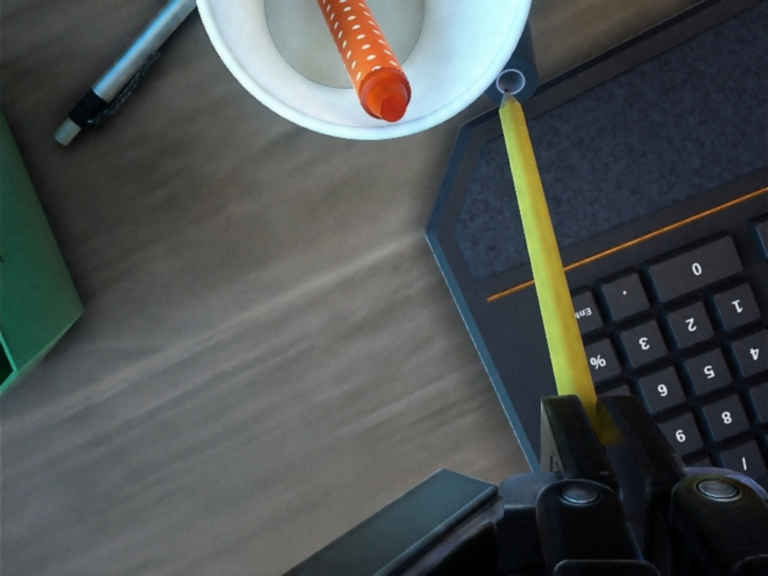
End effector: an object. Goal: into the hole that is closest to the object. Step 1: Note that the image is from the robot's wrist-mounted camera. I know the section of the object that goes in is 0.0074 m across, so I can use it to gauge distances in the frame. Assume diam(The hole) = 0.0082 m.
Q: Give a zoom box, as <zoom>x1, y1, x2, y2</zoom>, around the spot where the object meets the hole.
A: <zoom>440, 40, 550, 150</zoom>
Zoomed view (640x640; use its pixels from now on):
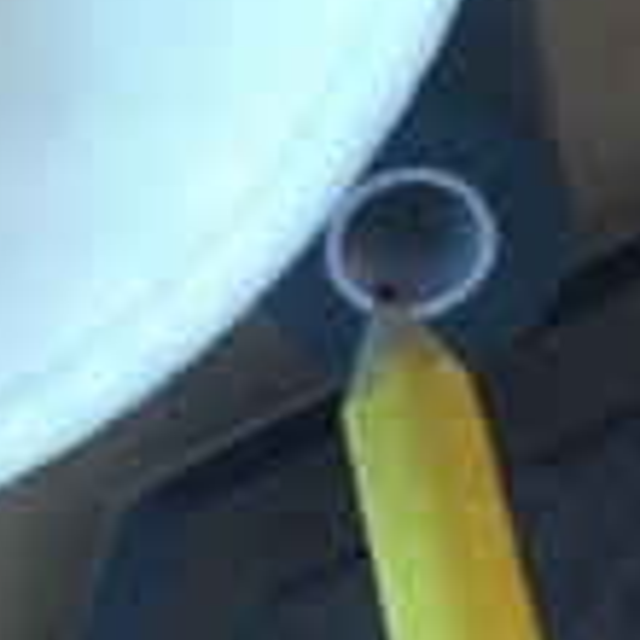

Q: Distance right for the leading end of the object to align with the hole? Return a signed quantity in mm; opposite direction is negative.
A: 1.8

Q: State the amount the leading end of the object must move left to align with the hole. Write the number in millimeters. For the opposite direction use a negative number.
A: -1.8

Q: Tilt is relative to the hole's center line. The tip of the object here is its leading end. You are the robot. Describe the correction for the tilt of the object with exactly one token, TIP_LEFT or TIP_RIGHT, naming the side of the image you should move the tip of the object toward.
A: TIP_RIGHT

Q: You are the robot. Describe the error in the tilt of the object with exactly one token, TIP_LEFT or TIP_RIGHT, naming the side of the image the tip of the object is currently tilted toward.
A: TIP_LEFT

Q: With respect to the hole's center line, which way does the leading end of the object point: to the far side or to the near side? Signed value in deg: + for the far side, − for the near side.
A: 6

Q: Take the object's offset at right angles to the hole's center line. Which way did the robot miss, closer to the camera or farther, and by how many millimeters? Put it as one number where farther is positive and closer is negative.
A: -1.6 mm

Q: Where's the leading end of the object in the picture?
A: (382, 286)

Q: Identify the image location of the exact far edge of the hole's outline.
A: (417, 307)

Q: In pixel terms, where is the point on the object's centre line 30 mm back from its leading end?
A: (440, 535)

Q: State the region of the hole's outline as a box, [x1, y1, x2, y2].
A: [338, 180, 482, 307]

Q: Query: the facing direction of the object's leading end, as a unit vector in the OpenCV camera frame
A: [0.01, -0.61, 0.80]

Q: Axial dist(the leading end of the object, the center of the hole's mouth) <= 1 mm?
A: no

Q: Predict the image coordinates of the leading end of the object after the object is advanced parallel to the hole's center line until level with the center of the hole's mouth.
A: (375, 225)

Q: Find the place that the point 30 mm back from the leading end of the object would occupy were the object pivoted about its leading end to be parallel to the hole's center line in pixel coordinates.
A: (416, 595)
